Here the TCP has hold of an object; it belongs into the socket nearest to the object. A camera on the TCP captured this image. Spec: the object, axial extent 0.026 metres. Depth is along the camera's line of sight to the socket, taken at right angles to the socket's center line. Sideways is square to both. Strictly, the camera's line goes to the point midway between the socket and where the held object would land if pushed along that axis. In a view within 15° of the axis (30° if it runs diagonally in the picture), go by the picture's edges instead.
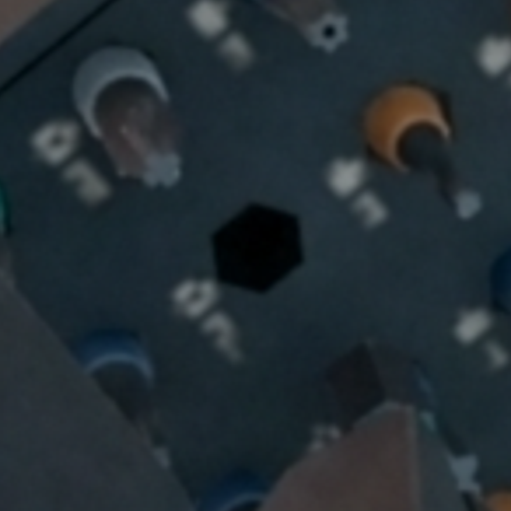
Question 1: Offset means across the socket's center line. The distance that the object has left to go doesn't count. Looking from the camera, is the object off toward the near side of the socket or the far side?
Far side
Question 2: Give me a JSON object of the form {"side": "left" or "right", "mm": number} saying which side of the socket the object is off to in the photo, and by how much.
{"side": "right", "mm": 2}
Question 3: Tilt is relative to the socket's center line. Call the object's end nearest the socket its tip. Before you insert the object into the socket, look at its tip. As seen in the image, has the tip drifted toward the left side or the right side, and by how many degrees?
The right side, 7 degrees
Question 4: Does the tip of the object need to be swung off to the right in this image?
No.
